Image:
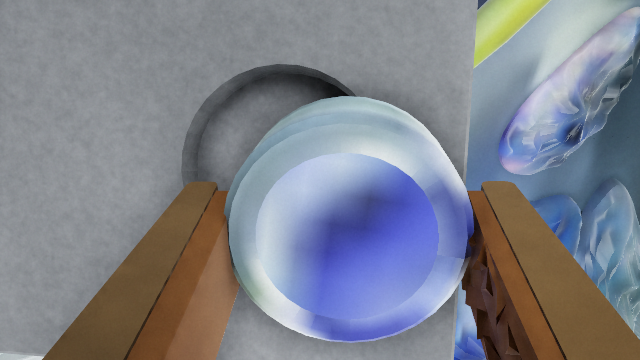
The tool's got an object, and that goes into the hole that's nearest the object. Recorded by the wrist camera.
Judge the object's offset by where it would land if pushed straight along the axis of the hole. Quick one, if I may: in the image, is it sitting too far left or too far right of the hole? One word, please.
right
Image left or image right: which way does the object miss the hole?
Image right
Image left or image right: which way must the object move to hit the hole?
Image left
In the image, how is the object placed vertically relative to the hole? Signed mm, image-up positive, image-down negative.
-5.0 mm
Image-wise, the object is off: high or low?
Low
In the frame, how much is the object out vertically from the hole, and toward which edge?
5.0 mm, toward the bottom edge
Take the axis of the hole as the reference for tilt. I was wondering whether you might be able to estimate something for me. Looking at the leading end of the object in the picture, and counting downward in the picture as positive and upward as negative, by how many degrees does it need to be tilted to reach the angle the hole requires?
+17°
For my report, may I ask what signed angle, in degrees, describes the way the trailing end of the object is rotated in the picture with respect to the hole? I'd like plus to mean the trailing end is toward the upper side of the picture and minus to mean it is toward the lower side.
-17°
